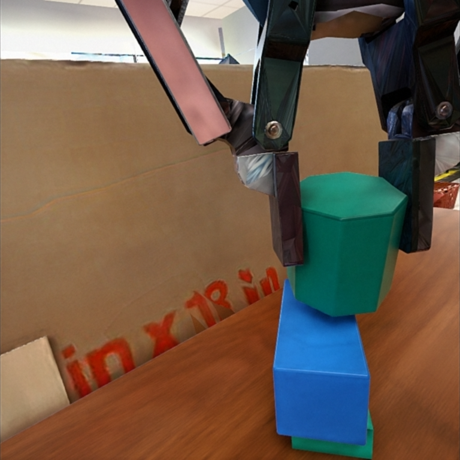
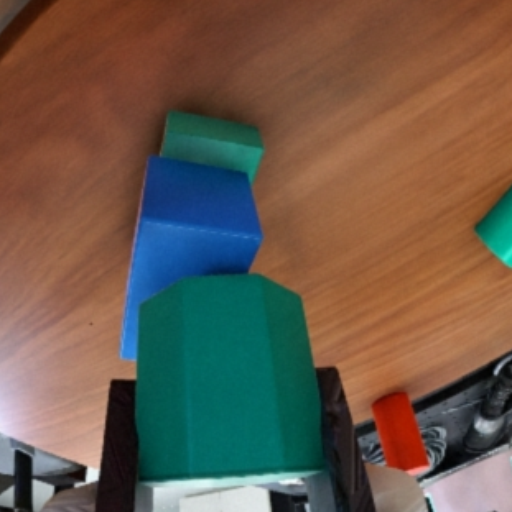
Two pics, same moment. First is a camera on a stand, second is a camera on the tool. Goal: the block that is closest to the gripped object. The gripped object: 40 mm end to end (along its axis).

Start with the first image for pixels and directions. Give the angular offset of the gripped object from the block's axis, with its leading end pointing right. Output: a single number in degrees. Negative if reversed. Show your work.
Leading end at (336, 282)
30 mm back along its center line: (342, 217)
If it were straight, that would be at (336, 211)
The difference has a component of 5.0 px right
At about 2.86 px/mm, that's 5.0 / 2.86 = 1.7 mm
Its tail end leans asin(1.7 / 30) = 3° that way, so its leading end points left
So: -3
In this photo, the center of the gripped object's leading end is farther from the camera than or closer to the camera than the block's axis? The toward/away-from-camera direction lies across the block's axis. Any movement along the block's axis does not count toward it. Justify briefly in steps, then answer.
The first image: leading end at (336, 282), block at (316, 314)
The second image: leading end at (220, 314), block at (179, 310)
Let g be the gap along the axis, d the offset away from the first image's camera, and s the offset to the right in the first image
s ≈ 7.4 mm
In the first image it looks 13.4 mm out along the axis: 0.82 g + 0.57 d - 0.02 s = 13.4
In the second image it looks 1.1 mm out along the axis: 0.78 g - 0.6 d + 0.15 s = 1.1
Solving: g = 8.7 mm, d = 11.3 mm
So: farther
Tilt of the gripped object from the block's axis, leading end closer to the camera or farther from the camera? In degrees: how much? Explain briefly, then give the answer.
If it were straight, the gripped object would be seen about 61° from end-on
It's seen about 51° from end-on
Its tail end leans 61 - 51 = 10° closer to the camera, so its leading end points farther from the camera
So: 10° farther
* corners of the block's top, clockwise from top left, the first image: (284, 277), (347, 278), (371, 377), (271, 368)
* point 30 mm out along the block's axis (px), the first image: (315, 244)
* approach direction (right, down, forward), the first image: [0.10, 0.94, 0.32]
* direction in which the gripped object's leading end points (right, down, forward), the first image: [0.10, 0.86, 0.50]
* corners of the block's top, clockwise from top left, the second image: (138, 217), (266, 236), (206, 368), (118, 359)
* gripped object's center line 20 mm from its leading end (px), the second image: (225, 393)
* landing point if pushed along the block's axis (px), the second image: (217, 287)
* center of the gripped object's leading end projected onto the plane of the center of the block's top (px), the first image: (335, 300)
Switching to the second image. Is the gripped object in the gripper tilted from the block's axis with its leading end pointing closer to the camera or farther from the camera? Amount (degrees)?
11° closer
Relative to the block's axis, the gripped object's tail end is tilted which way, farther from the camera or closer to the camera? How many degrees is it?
11° farther
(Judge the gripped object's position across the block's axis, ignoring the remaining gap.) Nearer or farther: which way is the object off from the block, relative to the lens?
Nearer
